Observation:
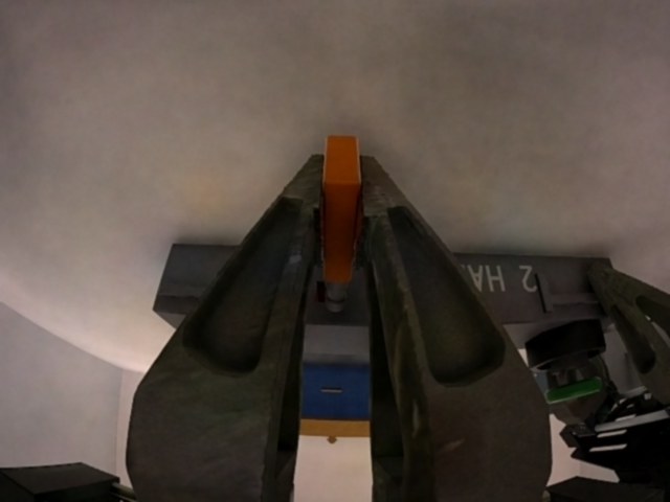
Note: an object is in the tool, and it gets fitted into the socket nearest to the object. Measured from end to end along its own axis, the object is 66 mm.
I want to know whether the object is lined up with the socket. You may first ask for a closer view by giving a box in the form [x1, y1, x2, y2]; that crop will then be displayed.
[250, 230, 380, 360]
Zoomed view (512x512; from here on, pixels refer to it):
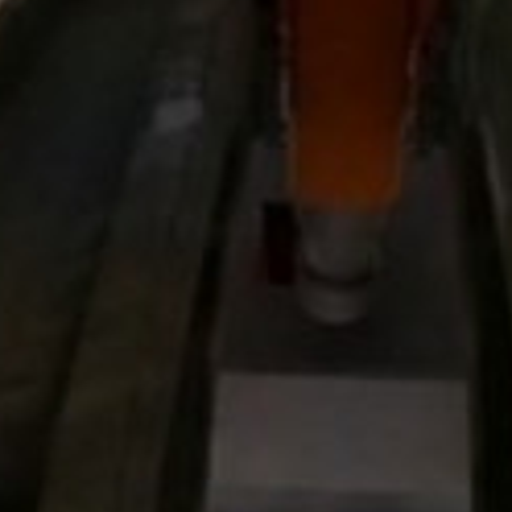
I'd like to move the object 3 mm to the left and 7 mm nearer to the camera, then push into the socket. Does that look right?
No. That move goes the wrong way. Tilt the object's rear end 7° nearer to the camera, pivoting on its leading end. Move the object 3 mm to the left and 7 mm further from the camera. Then slide it straight in.
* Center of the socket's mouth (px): (302, 244)
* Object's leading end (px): (336, 289)
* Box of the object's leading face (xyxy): [294, 255, 377, 325]
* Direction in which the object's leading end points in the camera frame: [-0.02, 0.64, 0.77]
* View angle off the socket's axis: 26°
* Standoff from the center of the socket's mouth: 5 mm
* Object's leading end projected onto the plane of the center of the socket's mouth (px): (336, 308)
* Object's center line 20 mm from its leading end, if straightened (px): (336, 194)
